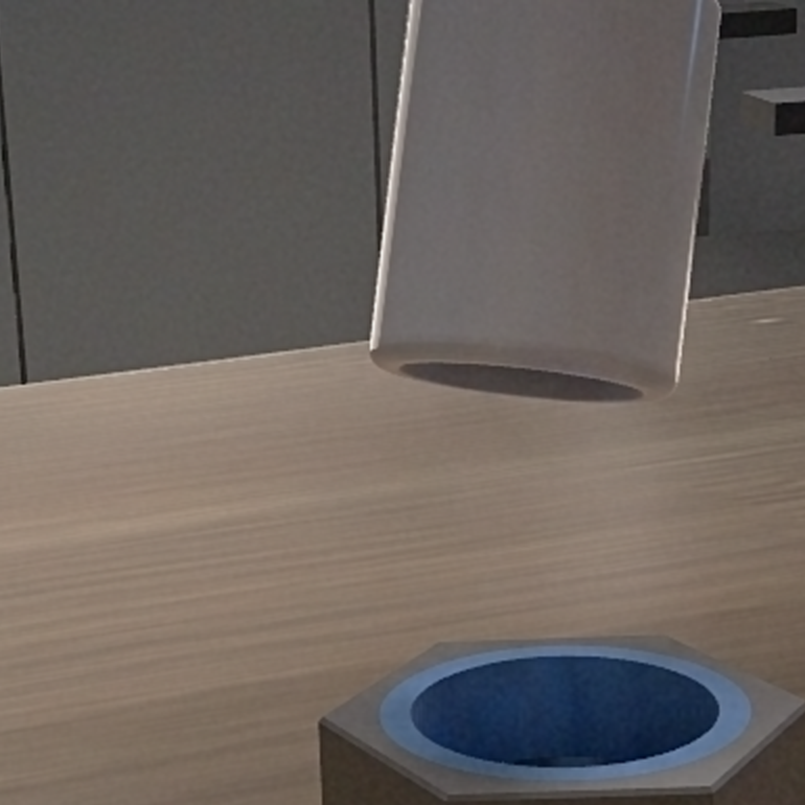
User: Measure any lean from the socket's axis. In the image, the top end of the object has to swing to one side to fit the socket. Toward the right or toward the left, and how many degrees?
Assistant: Toward the left, 7°
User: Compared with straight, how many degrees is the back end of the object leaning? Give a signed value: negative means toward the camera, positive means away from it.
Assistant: +21°
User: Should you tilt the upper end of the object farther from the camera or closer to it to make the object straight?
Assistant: closer
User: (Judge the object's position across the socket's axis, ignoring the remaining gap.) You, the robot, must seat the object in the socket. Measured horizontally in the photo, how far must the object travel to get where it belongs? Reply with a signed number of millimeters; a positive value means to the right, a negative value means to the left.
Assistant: +4 mm
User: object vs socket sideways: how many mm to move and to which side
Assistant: 4 mm, right
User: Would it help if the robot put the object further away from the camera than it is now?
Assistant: No
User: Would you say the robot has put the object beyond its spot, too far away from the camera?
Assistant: Yes
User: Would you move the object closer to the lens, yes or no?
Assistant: Yes
